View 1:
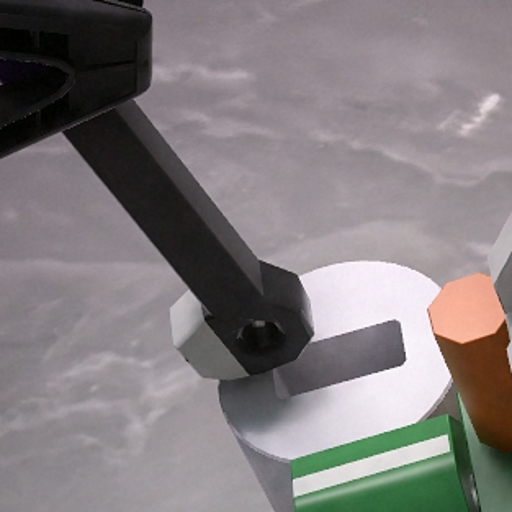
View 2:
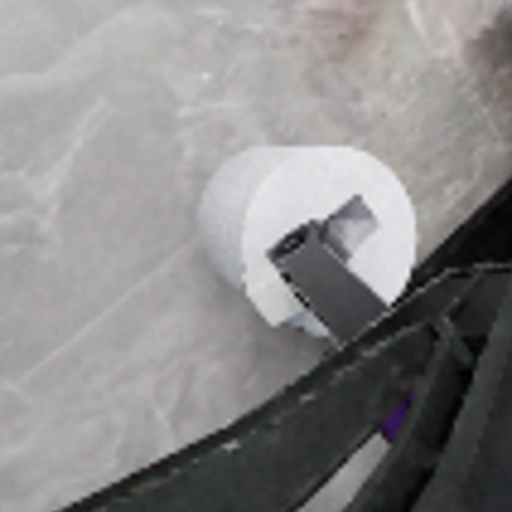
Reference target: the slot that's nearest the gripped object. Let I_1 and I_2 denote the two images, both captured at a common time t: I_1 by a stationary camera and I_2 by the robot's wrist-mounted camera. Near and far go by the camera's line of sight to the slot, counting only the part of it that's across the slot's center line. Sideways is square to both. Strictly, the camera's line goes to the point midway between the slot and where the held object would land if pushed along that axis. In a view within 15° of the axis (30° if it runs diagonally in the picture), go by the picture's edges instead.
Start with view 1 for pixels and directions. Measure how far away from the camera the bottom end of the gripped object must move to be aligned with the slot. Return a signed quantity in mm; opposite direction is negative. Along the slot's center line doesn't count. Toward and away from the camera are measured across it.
-7.1
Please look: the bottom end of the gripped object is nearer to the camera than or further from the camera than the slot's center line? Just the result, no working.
Further
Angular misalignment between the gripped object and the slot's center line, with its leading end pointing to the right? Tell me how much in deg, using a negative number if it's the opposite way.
+9
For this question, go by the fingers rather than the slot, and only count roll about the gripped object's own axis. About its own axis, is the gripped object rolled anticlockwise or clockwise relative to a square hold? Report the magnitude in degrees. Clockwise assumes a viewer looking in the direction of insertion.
1° clockwise
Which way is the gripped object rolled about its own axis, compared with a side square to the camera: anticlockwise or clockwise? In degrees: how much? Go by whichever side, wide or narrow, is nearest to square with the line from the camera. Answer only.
23° clockwise
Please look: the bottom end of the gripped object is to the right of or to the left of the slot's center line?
Left
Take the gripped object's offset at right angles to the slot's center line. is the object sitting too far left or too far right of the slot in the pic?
too far left
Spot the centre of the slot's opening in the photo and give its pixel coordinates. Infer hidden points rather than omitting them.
x=338, y=359
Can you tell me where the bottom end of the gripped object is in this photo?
x=269, y=350
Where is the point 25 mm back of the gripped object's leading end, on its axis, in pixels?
x=203, y=268
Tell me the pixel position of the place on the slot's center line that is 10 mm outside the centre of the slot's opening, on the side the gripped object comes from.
x=321, y=324
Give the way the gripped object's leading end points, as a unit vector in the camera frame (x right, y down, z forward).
[0.43, 0.54, 0.72]
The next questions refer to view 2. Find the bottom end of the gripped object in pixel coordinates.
x=289, y=258
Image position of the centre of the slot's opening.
x=334, y=240
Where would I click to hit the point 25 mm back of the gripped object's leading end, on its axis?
x=314, y=289
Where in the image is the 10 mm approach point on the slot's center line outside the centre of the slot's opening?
x=351, y=245
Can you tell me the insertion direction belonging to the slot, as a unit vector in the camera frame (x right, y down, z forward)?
[-0.29, 0.01, 0.96]
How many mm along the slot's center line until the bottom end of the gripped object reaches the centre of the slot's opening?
1.8 mm
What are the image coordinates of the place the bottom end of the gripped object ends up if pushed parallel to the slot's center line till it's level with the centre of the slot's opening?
x=286, y=256
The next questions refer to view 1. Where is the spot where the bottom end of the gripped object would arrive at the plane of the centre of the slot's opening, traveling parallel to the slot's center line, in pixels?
x=273, y=356
